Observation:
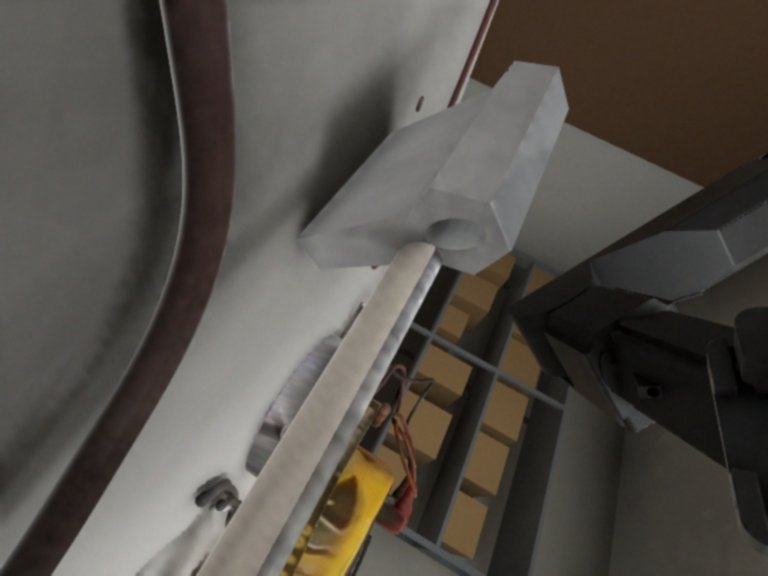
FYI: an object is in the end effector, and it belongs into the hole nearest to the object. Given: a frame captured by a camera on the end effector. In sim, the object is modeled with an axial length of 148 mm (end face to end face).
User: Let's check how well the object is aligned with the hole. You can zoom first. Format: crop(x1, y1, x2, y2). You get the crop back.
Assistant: crop(250, 160, 510, 420)
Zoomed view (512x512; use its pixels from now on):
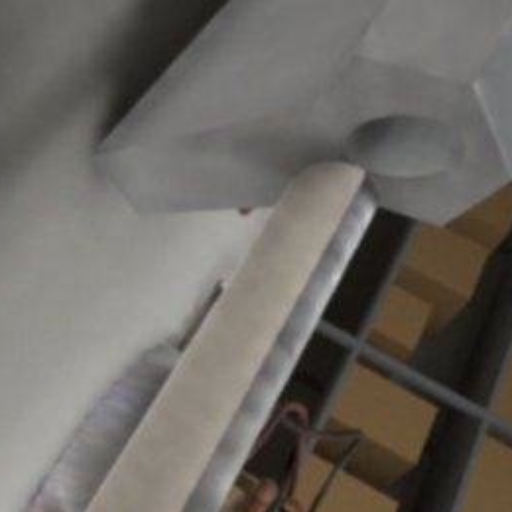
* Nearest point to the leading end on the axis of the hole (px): [398, 152]
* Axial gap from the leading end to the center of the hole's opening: 1 mm

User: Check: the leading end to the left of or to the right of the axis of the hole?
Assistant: Left
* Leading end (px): [337, 178]
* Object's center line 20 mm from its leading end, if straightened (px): [242, 337]
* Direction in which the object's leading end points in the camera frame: [0.44, -0.72, 0.54]
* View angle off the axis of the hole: 45°
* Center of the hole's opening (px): [401, 147]

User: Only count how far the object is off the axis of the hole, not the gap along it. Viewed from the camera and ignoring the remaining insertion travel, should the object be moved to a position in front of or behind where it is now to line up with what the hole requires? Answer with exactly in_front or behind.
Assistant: in_front
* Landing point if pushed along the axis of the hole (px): [340, 173]

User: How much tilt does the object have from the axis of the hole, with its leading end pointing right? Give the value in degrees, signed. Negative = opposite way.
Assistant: -1

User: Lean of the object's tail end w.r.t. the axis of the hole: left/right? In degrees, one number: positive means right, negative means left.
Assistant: 1

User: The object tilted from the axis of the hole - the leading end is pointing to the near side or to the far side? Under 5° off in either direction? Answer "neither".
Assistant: neither

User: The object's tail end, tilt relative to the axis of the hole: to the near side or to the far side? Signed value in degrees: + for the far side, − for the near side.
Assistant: -1
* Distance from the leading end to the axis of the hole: 8 mm
